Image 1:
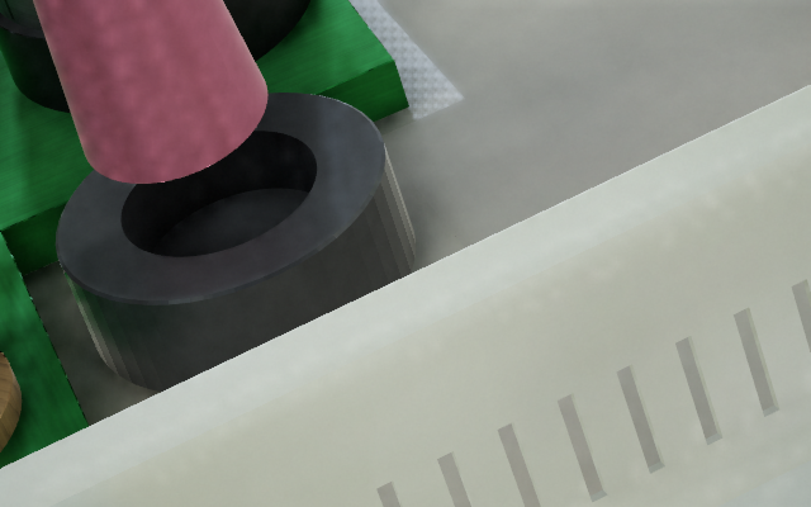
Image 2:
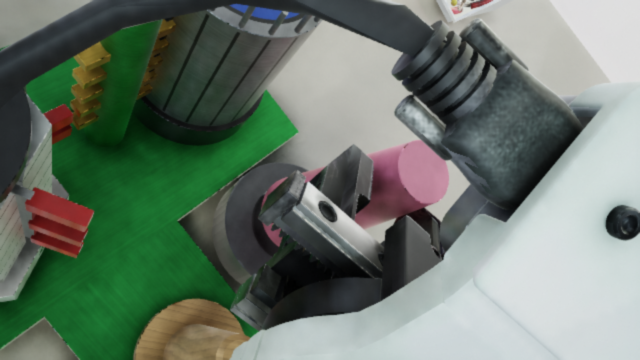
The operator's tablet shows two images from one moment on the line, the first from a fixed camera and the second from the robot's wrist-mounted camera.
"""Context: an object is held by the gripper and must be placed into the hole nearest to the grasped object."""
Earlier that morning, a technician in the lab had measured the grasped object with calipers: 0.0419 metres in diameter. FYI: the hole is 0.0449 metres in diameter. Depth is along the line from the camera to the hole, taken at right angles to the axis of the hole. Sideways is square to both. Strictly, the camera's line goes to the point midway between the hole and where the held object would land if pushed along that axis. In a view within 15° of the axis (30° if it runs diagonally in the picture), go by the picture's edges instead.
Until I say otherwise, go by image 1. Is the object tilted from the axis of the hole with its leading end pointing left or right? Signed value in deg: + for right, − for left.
2

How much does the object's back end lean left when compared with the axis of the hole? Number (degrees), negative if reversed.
2

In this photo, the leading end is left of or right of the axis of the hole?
left

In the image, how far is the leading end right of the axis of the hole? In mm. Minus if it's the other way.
-3

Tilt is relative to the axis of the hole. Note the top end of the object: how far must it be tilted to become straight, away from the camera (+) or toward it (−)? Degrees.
5°

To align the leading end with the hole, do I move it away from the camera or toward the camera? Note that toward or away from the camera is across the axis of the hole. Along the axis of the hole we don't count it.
toward
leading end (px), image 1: (175, 118)
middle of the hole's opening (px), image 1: (218, 192)
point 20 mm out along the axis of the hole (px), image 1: (190, 118)
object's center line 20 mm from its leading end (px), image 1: (145, 47)
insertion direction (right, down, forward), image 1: [0.26, 0.78, 0.57]
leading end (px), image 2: (296, 214)
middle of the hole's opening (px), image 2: (288, 223)
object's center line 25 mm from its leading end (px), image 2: (318, 206)
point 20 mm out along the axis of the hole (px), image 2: (303, 215)
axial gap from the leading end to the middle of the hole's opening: 20 mm
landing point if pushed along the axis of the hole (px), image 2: (282, 222)
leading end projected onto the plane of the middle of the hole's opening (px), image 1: (203, 191)
